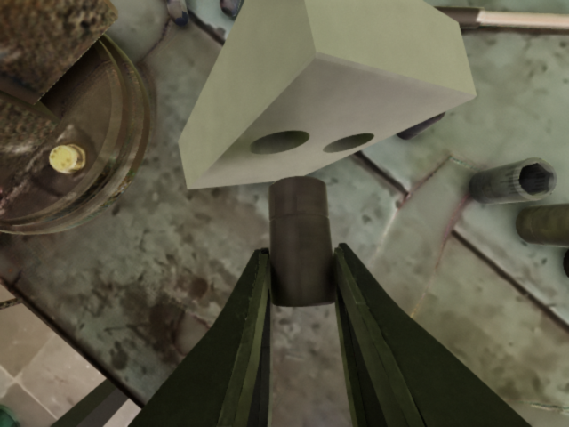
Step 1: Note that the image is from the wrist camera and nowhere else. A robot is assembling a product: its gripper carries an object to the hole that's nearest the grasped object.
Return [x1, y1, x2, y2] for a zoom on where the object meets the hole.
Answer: [130, 40, 430, 340]
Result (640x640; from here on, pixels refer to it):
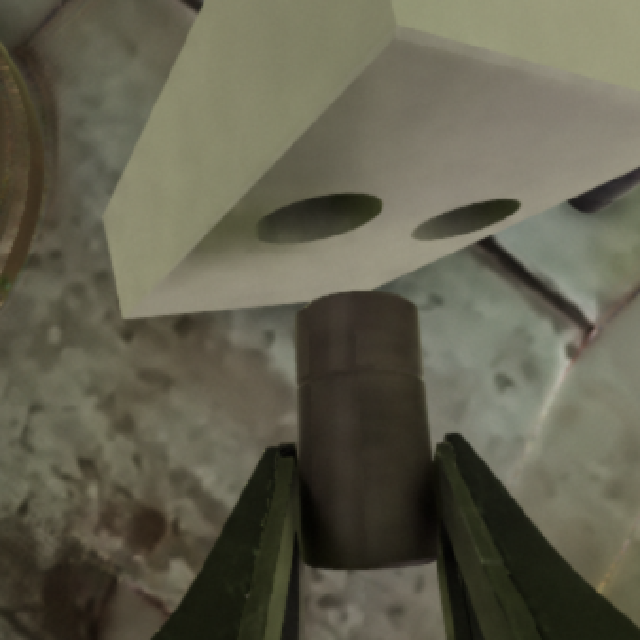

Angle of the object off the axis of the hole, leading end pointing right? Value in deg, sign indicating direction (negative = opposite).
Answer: 9

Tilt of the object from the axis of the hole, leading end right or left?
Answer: right

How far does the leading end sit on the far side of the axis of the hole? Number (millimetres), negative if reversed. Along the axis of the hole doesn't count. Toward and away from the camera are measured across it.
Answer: 0.0

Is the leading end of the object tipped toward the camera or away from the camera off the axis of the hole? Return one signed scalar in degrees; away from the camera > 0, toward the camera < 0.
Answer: 13

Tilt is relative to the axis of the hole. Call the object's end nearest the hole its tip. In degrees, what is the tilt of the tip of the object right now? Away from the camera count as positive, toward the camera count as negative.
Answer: +13°
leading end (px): (356, 312)
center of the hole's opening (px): (318, 221)
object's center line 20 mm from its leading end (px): (362, 422)
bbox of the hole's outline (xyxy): [252, 192, 383, 244]
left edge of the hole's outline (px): (253, 236)
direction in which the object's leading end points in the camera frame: [-0.04, -0.97, 0.25]
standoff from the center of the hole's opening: 17.7 mm
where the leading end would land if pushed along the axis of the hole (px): (335, 216)
